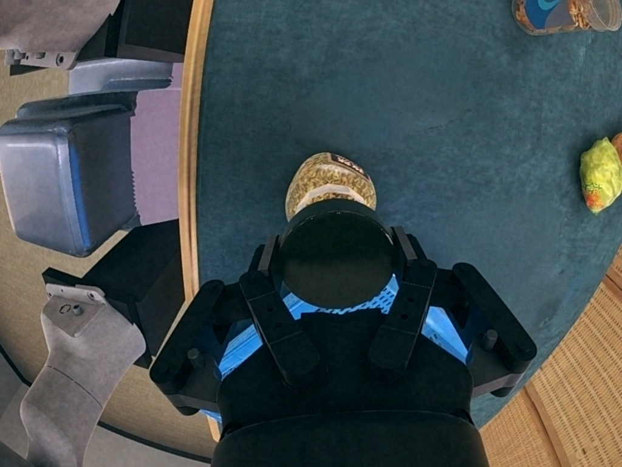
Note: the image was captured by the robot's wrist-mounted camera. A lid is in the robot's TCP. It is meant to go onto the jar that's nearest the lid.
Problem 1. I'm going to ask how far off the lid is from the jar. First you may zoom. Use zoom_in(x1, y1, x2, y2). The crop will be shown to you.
zoom_in(230, 110, 450, 330)
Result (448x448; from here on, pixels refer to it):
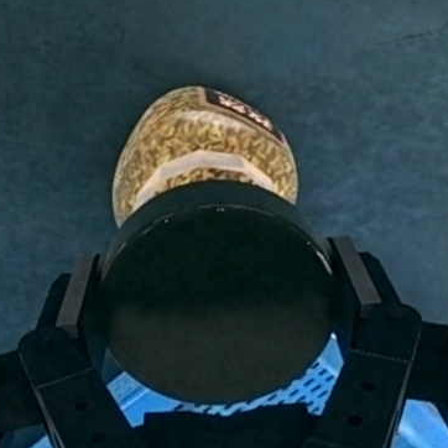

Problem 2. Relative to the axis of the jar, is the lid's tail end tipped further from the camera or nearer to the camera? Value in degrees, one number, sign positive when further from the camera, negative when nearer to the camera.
1

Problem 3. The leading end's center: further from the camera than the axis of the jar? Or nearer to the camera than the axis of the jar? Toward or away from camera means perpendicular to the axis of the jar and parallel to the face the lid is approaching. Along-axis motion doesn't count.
Nearer

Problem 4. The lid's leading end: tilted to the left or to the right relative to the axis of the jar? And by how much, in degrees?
Right, 1°
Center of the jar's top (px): (209, 238)
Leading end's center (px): (216, 282)
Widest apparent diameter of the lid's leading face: 222 px
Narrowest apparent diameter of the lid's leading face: 191 px
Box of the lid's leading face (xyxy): [104, 177, 326, 369]
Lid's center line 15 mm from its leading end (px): (218, 312)
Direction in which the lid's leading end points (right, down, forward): [0.04, -0.47, 0.88]
